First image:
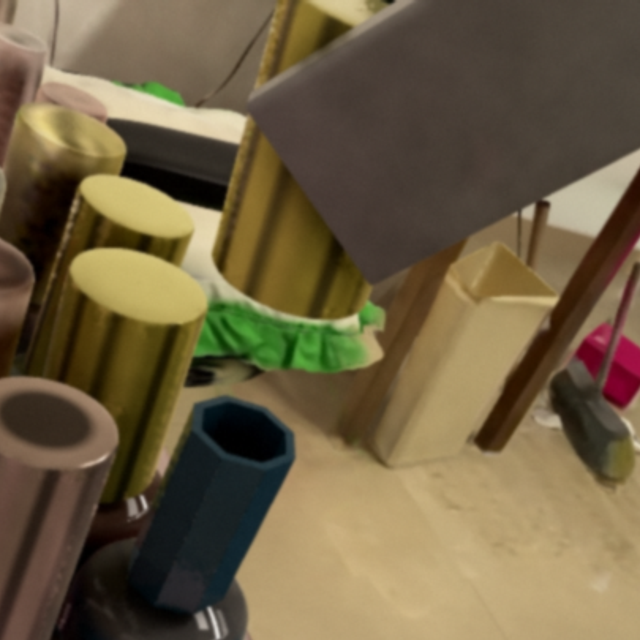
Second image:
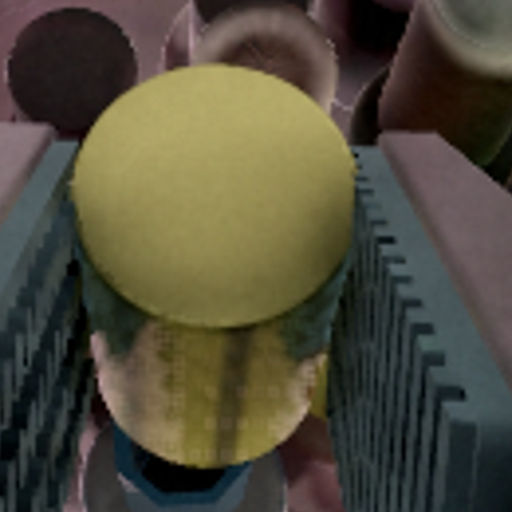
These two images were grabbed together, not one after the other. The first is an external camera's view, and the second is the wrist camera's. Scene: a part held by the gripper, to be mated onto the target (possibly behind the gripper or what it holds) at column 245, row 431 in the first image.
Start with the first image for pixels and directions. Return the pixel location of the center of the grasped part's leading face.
[290, 277]
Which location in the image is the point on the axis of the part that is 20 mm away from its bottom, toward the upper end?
[334, 137]
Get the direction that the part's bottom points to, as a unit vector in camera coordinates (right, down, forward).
[-0.39, 0.77, 0.51]
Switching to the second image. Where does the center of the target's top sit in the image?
[182, 437]
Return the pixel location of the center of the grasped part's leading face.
[208, 361]
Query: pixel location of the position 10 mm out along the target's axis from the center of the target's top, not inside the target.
[181, 419]
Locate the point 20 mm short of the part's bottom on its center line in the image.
[211, 276]
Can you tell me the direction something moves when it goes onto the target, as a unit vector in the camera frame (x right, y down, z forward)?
[0.00, 0.16, 0.99]
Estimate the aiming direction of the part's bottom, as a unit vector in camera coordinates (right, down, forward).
[-0.01, 0.26, 0.96]
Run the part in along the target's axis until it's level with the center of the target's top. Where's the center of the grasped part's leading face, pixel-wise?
[205, 413]
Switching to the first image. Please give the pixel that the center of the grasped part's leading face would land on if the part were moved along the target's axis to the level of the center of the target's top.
[228, 415]
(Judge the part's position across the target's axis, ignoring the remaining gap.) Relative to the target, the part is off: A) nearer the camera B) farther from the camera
B
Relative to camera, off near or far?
Far
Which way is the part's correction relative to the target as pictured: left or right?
Right
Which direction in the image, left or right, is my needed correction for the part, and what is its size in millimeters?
Right, 3 mm
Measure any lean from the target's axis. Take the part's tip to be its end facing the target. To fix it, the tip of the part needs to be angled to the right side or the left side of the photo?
It needs to be angled to the left side.
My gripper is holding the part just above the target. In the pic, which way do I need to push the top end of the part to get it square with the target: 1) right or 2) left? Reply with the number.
1
